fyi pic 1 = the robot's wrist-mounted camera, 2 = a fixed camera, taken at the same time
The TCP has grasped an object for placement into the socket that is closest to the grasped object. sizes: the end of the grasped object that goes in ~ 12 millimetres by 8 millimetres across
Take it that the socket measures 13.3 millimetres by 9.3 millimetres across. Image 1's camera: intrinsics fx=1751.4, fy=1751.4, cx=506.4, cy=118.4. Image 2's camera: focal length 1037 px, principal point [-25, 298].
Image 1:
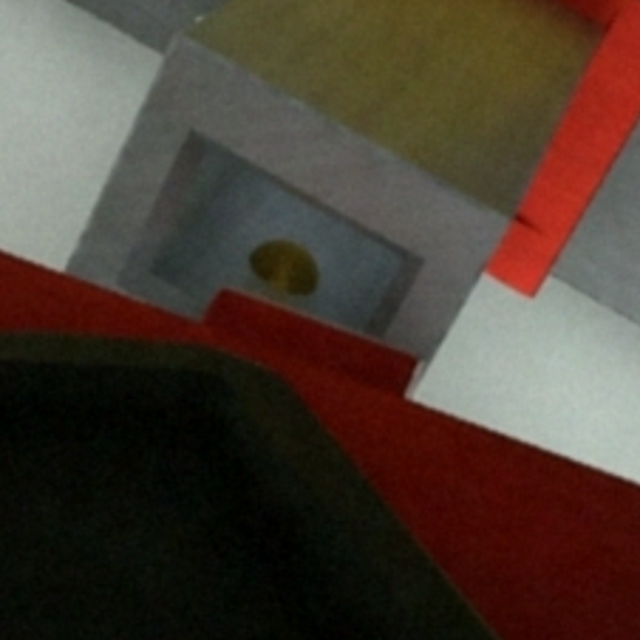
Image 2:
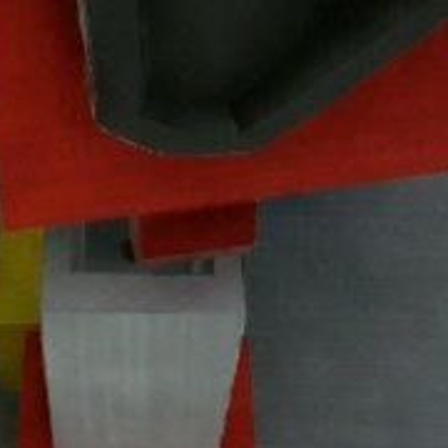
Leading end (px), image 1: [321, 349]
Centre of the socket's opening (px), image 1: [267, 272]
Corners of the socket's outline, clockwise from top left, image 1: [195, 140], [413, 263], [335, 401], [126, 281]
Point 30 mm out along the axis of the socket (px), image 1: [52, 542]
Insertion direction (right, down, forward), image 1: [0.18, -0.30, 0.94]
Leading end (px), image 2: [187, 246]
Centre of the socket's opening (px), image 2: [141, 232]
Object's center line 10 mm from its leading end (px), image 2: [194, 187]
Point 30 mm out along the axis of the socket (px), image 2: [149, 27]
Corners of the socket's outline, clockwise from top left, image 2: [78, 195], [205, 196], [208, 272], [74, 270]
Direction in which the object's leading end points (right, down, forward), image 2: [0.10, 0.56, 0.82]
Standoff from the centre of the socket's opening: 0.6 mm
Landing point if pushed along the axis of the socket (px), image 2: [187, 249]
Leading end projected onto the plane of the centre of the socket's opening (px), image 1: [324, 345]
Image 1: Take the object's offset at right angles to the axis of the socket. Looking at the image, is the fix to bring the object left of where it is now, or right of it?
The fix is to bring it left.
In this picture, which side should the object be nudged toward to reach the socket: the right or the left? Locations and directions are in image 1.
It should be nudged toward the left.
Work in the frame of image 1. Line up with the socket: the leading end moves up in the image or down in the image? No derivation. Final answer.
Up
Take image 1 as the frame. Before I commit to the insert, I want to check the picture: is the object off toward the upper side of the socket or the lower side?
It's off toward the lower side in the picture.
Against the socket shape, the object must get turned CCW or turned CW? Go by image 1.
CW
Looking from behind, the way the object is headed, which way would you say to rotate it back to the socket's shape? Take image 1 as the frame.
Clockwise.
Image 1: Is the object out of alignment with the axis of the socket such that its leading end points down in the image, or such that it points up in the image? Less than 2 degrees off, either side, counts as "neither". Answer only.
neither
